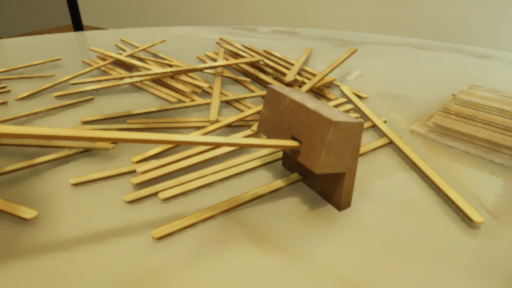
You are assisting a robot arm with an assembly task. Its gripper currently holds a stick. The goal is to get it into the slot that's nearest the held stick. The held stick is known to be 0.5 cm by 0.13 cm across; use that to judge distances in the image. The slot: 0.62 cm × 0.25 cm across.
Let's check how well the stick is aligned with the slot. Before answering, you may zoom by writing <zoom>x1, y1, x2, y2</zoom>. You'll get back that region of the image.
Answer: <zoom>220, 90, 340, 210</zoom>
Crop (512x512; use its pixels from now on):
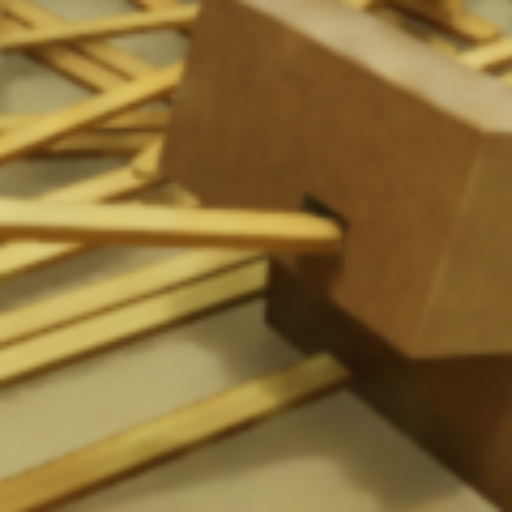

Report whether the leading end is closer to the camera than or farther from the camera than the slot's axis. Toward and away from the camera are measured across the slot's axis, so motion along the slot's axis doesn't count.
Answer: Closer

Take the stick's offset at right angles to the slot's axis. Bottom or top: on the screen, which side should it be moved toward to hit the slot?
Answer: top

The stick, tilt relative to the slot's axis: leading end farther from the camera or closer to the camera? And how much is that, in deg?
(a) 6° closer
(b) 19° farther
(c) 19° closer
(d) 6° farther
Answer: a

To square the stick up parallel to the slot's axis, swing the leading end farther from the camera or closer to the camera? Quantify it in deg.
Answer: 6° farther

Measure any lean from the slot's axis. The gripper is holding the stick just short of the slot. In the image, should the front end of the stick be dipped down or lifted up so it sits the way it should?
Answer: up

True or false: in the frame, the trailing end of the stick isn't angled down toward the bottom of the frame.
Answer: True

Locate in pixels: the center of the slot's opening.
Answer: (323, 220)

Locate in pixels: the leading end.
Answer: (334, 234)

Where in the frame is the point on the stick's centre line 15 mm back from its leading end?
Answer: (177, 227)

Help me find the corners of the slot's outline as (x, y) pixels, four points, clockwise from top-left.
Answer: (305, 191), (350, 222), (341, 249), (297, 218)

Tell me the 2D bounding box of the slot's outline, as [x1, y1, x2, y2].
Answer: [297, 191, 350, 249]

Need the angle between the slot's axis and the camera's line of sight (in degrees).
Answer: 48

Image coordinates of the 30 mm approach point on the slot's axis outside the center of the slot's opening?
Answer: (14, 217)

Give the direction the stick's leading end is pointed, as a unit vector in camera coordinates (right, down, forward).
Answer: [0.87, 0.04, 0.49]

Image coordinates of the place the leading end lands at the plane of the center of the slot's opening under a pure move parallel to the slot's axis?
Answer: (341, 234)
